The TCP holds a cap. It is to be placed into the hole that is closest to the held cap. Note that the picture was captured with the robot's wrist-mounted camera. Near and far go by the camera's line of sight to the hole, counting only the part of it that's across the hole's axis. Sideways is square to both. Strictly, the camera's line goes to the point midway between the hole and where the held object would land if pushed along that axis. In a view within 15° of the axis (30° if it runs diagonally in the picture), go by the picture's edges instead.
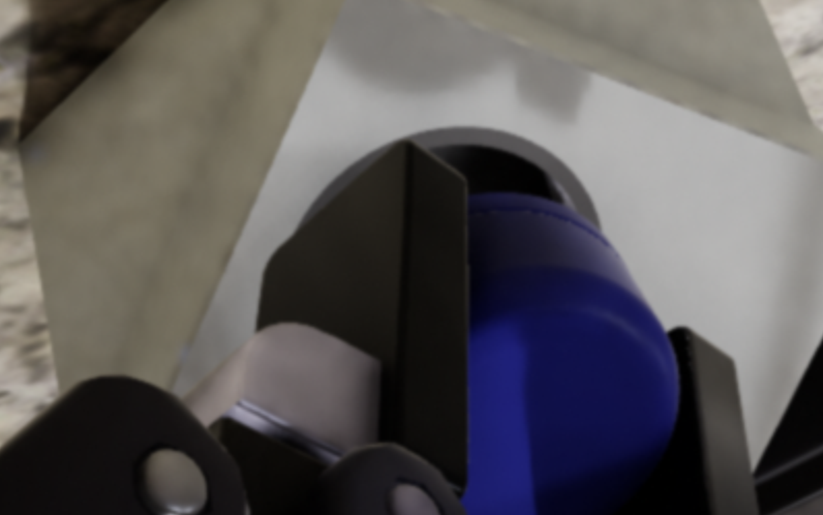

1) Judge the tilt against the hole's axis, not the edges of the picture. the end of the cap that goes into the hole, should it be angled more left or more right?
left
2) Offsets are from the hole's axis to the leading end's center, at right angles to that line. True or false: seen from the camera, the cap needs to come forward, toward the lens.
False
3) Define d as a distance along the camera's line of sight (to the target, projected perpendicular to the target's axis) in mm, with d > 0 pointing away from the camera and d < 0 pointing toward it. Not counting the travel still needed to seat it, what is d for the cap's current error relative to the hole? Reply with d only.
-2.0
